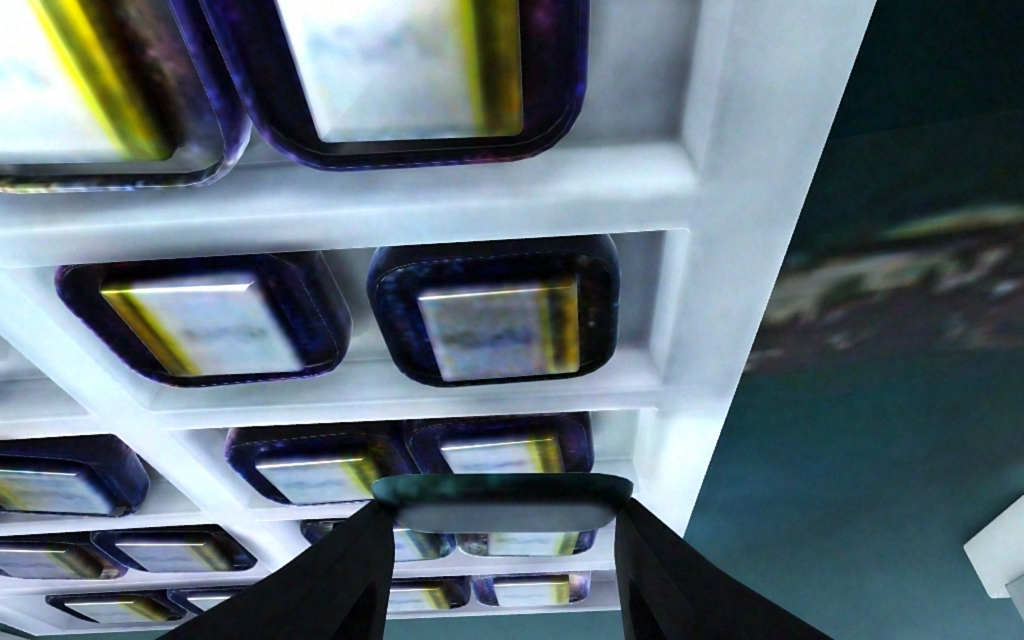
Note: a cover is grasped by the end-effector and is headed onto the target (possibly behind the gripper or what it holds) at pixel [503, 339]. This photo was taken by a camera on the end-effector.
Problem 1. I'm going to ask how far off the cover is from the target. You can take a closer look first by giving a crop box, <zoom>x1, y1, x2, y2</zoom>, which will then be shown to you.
<zoom>300, 230, 710, 640</zoom>
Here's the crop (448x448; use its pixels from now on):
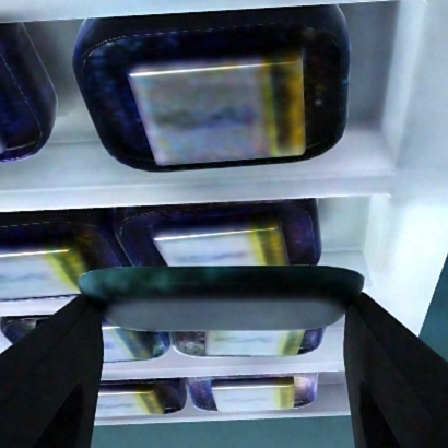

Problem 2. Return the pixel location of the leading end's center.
(222, 292)

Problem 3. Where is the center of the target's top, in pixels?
(222, 119)

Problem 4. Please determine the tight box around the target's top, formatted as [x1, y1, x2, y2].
[123, 58, 306, 170]

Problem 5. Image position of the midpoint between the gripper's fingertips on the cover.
(222, 321)

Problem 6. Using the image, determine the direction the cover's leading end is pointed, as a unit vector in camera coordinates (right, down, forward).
[-0.01, -0.88, 0.48]

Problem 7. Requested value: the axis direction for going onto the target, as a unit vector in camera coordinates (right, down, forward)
[-0.02, -0.75, 0.67]

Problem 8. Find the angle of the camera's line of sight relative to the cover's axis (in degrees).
78 degrees

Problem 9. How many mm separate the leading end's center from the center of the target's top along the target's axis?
23.3 mm

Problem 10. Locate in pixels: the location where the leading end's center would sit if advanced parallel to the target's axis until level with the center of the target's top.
(221, 181)

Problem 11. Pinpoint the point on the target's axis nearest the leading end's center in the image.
(223, 237)

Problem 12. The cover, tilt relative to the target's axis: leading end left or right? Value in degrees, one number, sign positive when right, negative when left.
1

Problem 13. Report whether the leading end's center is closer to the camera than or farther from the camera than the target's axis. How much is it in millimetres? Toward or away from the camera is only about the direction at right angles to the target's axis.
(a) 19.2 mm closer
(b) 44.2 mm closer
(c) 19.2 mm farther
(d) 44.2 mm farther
c

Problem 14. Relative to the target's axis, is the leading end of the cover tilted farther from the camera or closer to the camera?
closer

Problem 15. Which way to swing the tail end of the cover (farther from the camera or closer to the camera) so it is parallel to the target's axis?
closer

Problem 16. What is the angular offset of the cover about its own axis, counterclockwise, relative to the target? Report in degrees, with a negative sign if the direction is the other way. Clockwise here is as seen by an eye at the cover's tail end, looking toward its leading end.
-5

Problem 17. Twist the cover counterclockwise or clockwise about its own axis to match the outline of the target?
counterclockwise
